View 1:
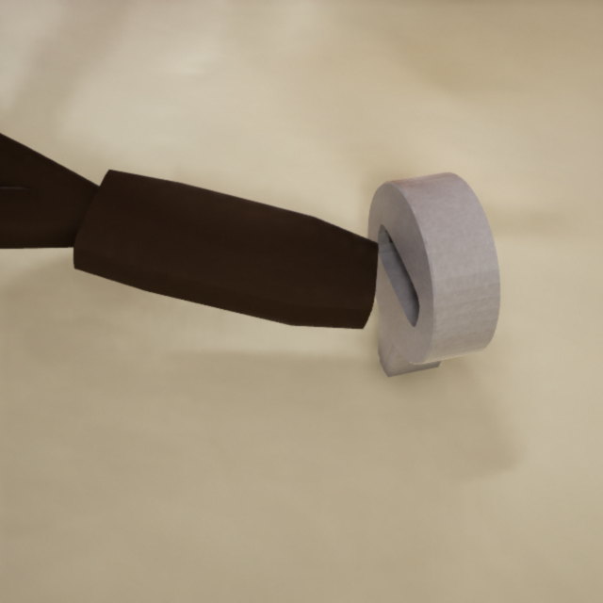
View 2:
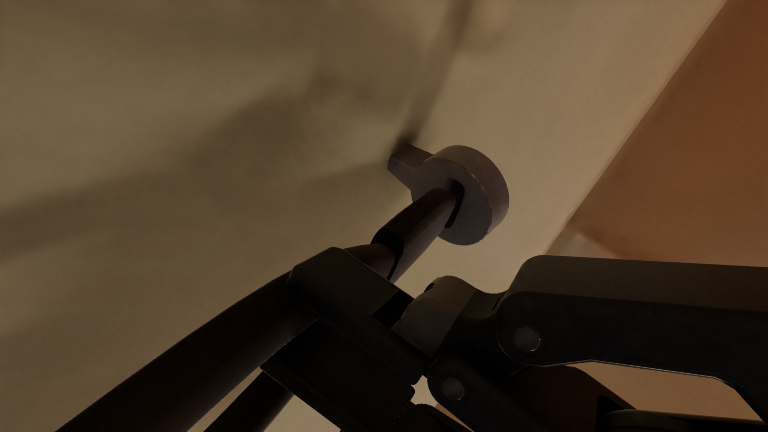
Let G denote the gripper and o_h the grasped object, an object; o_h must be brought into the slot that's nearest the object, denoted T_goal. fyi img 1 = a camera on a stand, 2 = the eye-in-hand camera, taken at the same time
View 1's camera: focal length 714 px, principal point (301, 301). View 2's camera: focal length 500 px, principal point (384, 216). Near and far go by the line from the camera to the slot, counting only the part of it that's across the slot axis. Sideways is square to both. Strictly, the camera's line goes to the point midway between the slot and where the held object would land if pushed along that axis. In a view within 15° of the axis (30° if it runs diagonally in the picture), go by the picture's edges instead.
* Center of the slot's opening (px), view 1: (397, 274)
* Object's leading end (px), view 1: (371, 284)
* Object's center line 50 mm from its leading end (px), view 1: (201, 247)
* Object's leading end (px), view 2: (437, 212)
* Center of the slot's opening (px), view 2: (448, 203)
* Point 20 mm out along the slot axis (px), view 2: (426, 220)
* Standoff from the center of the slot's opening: 8 mm
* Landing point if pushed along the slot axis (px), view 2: (446, 205)
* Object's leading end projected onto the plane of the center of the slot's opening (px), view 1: (398, 279)
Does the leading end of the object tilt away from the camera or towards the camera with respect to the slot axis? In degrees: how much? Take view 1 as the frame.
Towards, 4 degrees
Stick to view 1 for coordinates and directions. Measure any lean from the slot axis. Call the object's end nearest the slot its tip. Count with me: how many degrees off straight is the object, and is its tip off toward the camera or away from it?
4 degrees, toward the camera.
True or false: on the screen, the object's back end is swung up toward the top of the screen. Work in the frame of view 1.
True
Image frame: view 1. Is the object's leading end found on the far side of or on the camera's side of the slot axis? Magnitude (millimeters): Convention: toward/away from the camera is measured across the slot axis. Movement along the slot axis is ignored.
Camera's side, 1 mm
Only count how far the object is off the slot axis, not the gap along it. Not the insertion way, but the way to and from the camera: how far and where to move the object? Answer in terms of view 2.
2 mm closer to the camera
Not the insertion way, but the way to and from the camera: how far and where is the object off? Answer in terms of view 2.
2 mm too far from the camera
